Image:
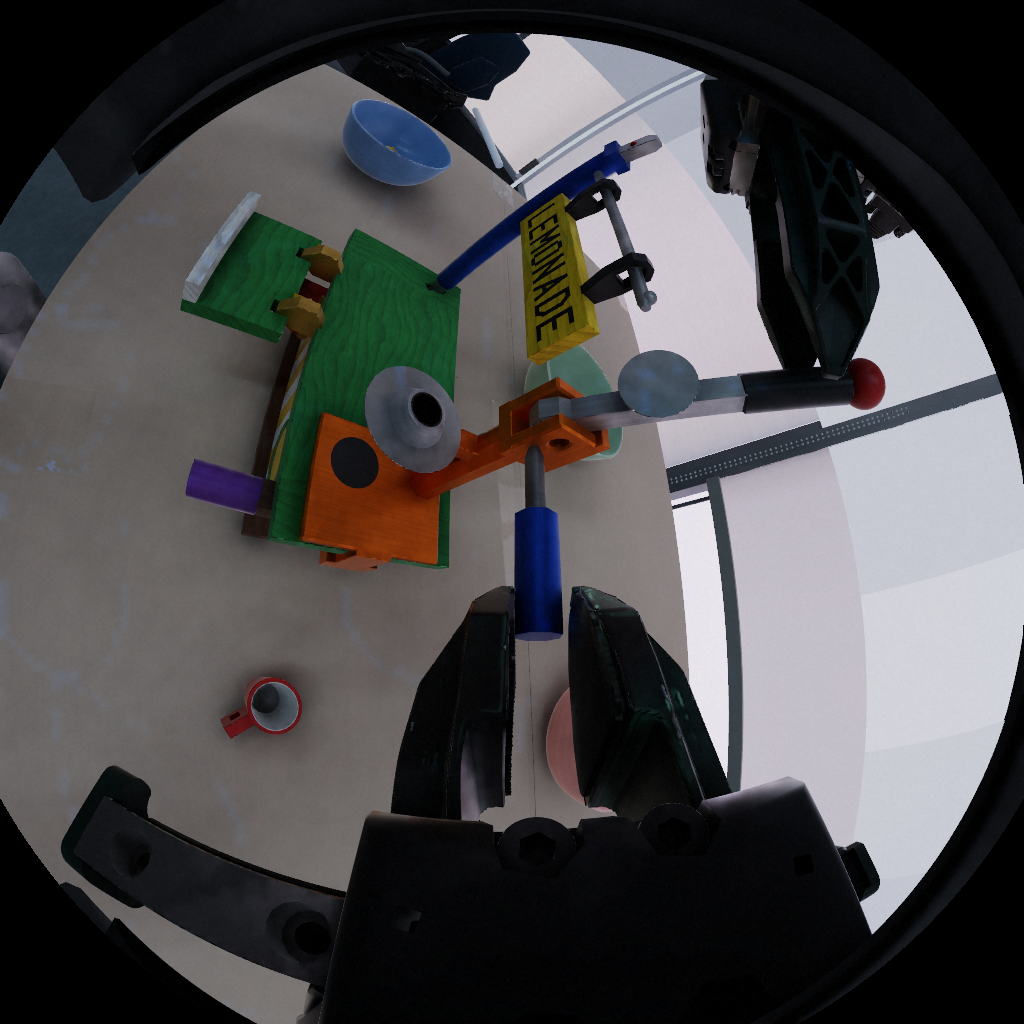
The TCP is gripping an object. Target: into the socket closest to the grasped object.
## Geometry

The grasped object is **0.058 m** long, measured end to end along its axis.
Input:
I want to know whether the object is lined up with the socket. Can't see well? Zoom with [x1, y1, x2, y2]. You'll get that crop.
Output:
[460, 400, 620, 560]
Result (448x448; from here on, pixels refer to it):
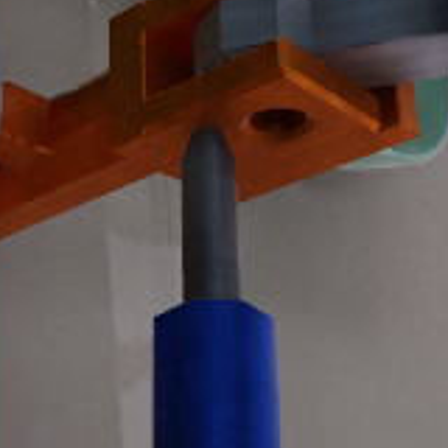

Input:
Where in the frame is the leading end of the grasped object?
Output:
x=207, y=135

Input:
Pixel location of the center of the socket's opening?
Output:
x=277, y=124

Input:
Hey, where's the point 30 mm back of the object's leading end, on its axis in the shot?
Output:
x=213, y=377

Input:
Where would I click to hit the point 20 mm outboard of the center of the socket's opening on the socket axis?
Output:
x=288, y=293

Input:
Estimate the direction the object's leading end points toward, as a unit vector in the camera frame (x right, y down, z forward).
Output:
[0.01, -0.88, 0.48]

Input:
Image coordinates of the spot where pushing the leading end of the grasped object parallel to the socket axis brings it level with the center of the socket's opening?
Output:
x=207, y=127

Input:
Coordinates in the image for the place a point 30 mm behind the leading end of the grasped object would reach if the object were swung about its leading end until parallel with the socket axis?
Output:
x=216, y=397

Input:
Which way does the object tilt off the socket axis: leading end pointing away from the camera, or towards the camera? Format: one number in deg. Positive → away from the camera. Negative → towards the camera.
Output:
12

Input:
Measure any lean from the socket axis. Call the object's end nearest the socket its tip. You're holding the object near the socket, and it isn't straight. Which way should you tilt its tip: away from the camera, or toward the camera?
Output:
toward

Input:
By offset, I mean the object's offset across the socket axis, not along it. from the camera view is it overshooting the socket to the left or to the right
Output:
to the left
